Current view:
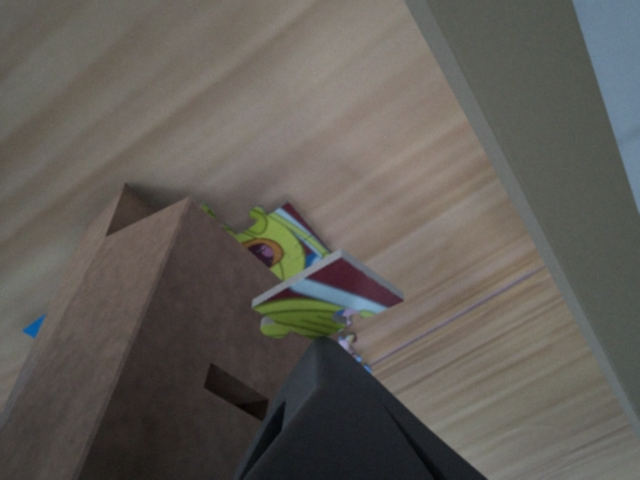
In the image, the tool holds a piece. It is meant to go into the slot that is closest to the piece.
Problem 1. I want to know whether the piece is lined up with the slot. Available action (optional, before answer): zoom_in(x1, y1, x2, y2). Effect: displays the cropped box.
zoom_in(70, 40, 460, 430)
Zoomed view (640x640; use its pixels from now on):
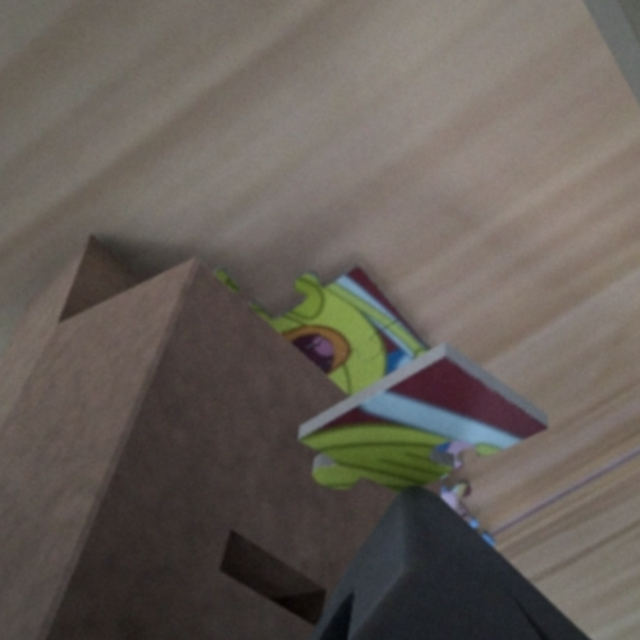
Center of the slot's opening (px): x=276, y=580
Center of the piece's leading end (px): x=322, y=477
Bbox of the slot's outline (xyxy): [219, 528, 326, 628]
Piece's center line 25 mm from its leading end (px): x=498, y=387
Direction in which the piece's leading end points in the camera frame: [-0.72, 0.44, 0.54]
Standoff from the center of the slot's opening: 14.5 mm
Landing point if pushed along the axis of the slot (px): x=228, y=502
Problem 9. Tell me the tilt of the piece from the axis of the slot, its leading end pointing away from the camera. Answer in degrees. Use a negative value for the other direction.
7
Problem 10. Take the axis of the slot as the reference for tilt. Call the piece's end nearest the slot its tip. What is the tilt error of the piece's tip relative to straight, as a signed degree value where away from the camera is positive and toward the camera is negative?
+7°
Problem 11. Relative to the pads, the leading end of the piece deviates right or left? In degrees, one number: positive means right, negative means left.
-18
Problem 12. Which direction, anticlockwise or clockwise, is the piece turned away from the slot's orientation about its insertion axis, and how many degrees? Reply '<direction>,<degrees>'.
anticlockwise,3
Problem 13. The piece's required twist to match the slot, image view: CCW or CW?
CW
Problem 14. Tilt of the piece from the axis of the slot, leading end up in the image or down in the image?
Down
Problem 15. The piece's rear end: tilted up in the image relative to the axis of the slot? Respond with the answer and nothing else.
Yes
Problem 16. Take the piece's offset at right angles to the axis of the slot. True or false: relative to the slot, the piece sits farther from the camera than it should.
False
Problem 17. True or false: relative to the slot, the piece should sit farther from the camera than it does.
True
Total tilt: 11 degrees
